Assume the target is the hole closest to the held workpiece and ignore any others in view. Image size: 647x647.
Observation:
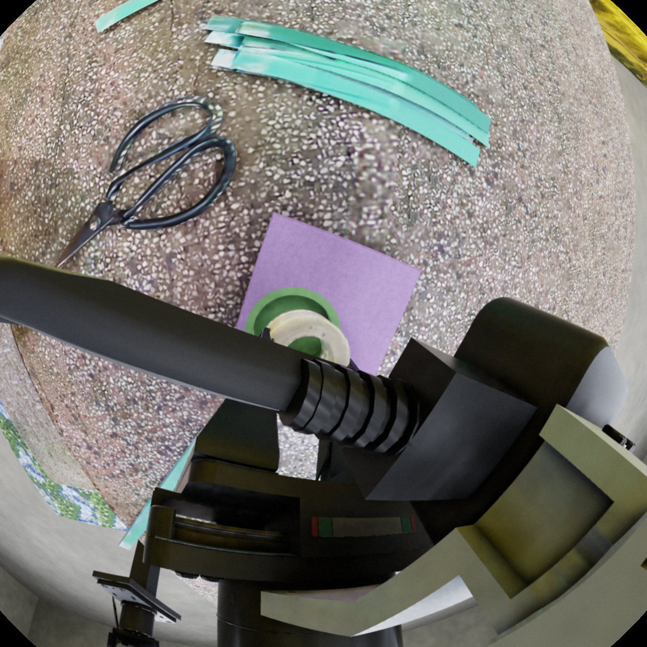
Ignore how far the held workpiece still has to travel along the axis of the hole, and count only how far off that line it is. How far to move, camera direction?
3 mm toward the camera.
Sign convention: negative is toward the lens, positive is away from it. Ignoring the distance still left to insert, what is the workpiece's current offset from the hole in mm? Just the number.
3
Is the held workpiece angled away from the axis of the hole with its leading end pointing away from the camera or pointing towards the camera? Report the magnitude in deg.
2 deg away
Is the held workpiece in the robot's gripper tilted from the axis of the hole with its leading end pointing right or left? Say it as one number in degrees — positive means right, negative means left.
-8
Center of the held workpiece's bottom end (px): (299, 349)
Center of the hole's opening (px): (293, 334)
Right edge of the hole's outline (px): (332, 324)
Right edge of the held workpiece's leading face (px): (337, 337)
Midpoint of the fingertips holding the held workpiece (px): (303, 352)
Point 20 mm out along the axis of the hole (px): (296, 348)
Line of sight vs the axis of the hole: 21 deg
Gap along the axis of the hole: 14 mm
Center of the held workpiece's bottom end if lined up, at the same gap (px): (295, 344)
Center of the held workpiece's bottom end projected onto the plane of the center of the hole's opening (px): (296, 339)
